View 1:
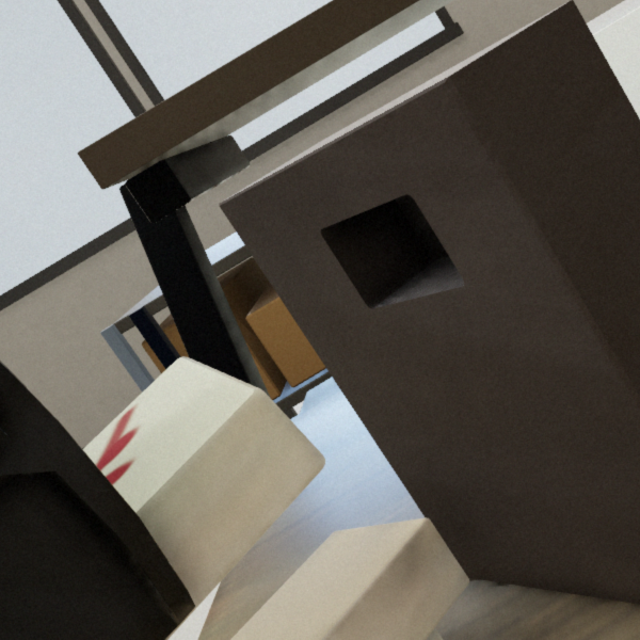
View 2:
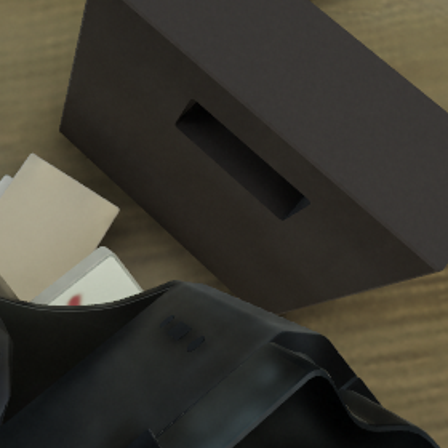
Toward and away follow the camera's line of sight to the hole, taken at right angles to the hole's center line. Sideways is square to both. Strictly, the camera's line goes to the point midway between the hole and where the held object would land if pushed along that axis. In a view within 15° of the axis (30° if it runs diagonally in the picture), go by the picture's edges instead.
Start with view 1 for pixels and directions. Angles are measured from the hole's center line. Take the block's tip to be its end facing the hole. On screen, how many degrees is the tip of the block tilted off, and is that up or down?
9°, up
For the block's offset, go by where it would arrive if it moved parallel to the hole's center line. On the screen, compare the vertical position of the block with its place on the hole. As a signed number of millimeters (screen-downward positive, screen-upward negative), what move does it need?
-5.5 mm
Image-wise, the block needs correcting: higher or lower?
Higher
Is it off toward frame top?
No
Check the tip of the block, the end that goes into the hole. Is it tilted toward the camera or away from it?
Toward the camera
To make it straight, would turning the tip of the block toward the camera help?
No
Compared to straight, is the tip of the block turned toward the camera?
Yes
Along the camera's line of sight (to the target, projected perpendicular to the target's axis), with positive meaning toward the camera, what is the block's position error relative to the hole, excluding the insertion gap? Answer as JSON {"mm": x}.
{"mm": 5.5}
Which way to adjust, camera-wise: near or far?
Far.
